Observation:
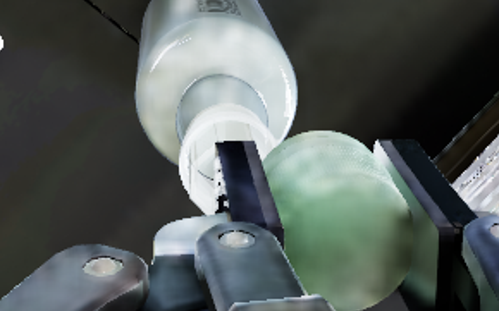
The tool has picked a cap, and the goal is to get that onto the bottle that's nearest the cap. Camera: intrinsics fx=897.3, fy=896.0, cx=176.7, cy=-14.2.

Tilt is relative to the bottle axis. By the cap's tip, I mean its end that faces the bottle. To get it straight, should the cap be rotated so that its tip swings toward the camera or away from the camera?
Away from the camera

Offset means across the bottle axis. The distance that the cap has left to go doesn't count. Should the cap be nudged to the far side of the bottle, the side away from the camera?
Yes

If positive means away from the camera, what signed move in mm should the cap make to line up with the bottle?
+8.0 mm

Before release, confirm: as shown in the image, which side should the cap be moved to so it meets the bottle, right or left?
Left
